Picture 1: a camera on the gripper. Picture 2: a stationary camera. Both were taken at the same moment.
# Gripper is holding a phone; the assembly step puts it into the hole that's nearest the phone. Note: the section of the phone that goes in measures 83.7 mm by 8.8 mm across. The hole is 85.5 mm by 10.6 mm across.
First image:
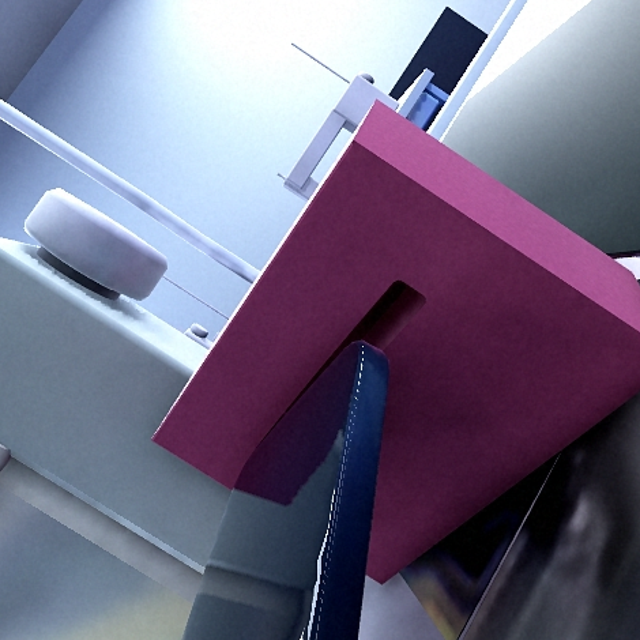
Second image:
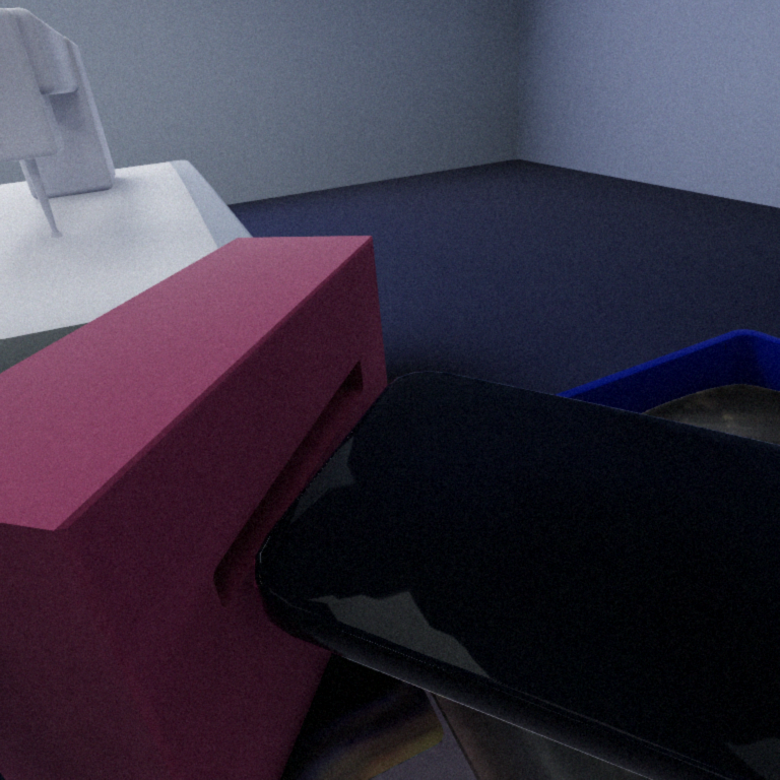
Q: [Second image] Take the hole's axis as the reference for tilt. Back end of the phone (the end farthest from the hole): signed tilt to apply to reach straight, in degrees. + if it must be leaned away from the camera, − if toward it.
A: 1.9°
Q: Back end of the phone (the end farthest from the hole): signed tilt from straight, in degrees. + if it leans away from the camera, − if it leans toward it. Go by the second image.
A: -1.9°
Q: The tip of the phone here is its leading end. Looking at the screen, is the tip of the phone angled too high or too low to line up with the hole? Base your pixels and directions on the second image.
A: Too high
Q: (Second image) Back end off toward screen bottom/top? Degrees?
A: Toward screen bottom, 9.6°
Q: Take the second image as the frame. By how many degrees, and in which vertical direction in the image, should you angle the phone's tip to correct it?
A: 9.6° down
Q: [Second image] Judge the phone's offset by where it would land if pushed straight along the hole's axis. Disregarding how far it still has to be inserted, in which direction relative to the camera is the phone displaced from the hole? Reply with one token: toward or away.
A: toward
